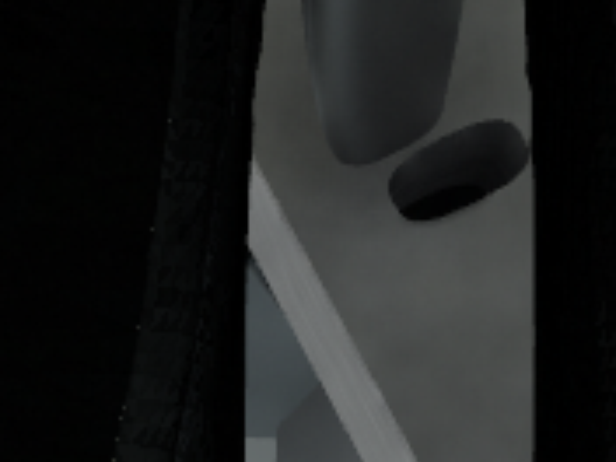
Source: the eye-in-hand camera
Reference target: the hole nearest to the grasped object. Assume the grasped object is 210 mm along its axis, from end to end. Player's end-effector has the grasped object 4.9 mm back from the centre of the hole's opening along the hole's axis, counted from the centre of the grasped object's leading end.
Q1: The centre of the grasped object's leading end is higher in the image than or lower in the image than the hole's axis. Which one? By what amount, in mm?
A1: 2.3 mm higher
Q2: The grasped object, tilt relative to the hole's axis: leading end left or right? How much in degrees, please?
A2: 4° right
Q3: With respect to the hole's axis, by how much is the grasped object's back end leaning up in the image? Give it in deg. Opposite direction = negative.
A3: 0
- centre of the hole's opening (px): [458, 169]
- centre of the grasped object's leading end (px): [384, 129]
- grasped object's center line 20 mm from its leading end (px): [384, 66]
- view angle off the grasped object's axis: 13°
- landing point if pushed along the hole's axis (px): [380, 142]
